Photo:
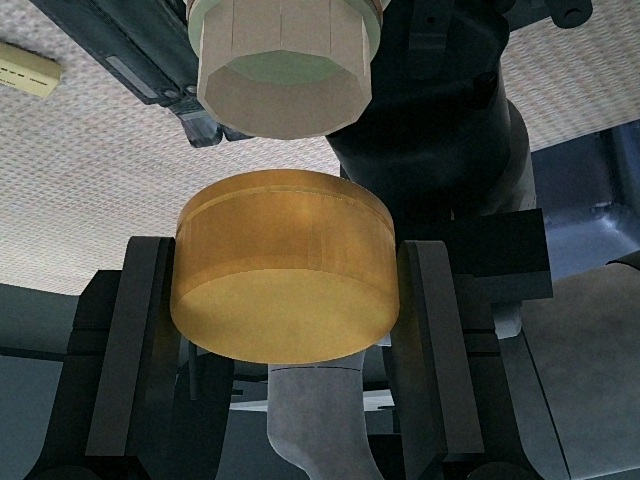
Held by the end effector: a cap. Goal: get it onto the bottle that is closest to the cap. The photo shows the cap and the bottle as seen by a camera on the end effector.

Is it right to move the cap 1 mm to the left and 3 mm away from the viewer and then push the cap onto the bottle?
Not yet. That move goes the wrong way. Tilt the cap's rear end 13 deg away from the viewer, pivoting on its leading end. Shift the cap 1 mm to the left and 3 mm toward the viewer. Then slide it straight on.
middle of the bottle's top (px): (284, 99)
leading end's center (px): (286, 235)
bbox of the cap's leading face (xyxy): [176, 168, 393, 285]
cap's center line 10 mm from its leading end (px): (285, 283)
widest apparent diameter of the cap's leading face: 217 px
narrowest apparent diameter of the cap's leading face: 118 px
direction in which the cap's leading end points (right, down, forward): [-0.02, -0.84, 0.53]
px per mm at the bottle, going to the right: 5.1
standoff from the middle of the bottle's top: 27 mm
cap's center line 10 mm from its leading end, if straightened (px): (285, 287)
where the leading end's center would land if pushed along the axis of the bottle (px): (287, 108)
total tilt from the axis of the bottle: 13 deg
